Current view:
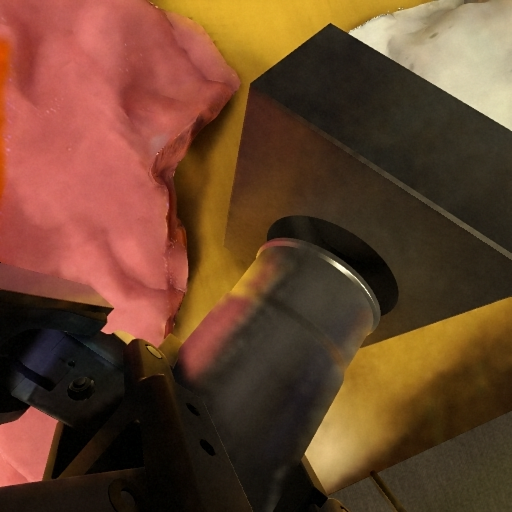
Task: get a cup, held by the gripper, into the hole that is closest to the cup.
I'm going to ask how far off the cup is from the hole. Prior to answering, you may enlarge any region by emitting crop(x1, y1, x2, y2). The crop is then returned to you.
crop(202, 160, 512, 470)
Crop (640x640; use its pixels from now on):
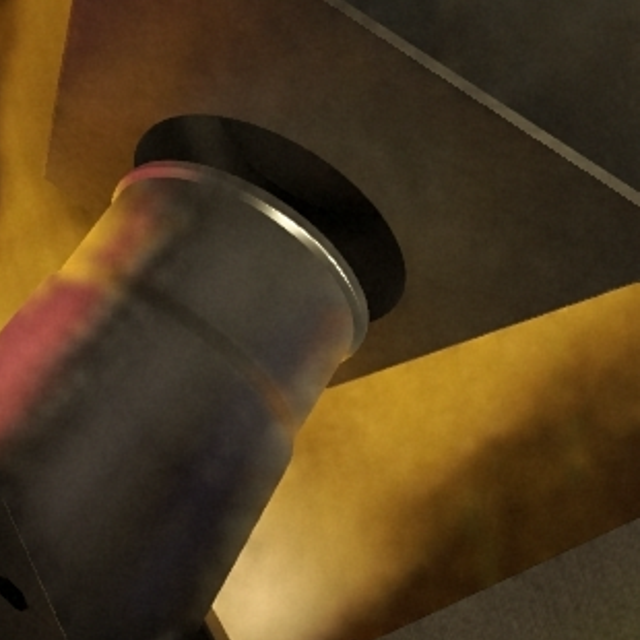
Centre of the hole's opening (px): (254, 229)
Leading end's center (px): (229, 267)
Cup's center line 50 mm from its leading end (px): (85, 476)
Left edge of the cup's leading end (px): (117, 191)
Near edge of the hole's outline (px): (308, 149)
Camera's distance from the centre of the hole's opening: 13.9 cm
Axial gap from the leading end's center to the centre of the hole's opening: 9.6 mm
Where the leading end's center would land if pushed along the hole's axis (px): (251, 234)

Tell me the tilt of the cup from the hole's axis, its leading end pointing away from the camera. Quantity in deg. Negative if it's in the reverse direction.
2

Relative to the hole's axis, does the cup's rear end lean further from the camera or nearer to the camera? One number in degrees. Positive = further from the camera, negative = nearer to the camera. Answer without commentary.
-2

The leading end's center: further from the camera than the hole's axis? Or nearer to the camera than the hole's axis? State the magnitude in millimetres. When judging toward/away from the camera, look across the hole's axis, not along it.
Further, 2.5 mm

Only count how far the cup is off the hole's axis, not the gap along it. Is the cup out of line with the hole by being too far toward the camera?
No
